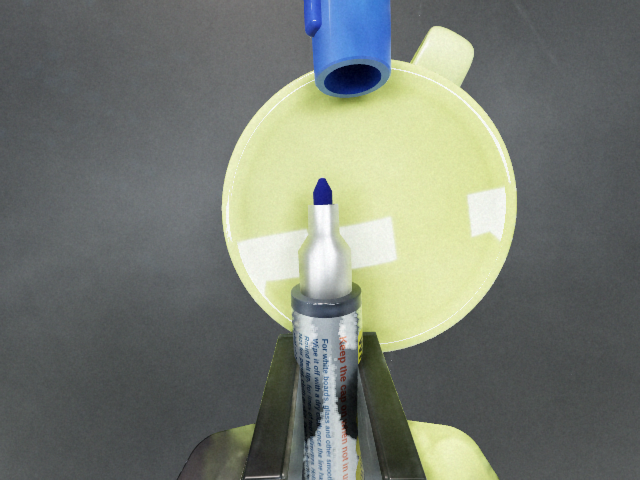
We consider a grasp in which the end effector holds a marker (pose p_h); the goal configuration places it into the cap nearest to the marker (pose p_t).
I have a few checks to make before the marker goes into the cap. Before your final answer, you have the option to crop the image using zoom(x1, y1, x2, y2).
zoom(160, 0, 480, 320)
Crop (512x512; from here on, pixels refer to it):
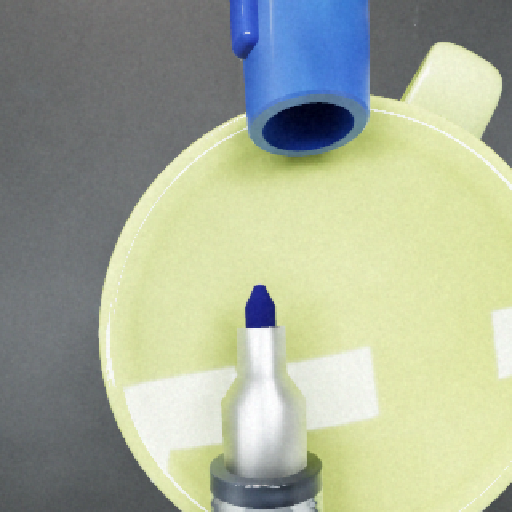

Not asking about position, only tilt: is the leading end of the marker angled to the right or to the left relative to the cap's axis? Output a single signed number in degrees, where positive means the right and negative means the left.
1

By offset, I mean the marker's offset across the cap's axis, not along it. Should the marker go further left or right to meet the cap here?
right

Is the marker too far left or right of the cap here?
left

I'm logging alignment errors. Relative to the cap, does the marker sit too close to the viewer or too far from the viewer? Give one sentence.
It sits too close to the viewer.

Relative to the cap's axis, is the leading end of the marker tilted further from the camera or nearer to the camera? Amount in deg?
nearer, 4°
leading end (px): [259, 283]
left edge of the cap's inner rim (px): [262, 133]
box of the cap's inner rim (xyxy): [263, 102, 354, 150]
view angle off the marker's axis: 86°
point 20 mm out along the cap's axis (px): [312, 269]
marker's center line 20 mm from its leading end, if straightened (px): [266, 418]
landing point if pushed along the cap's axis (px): [251, 124]
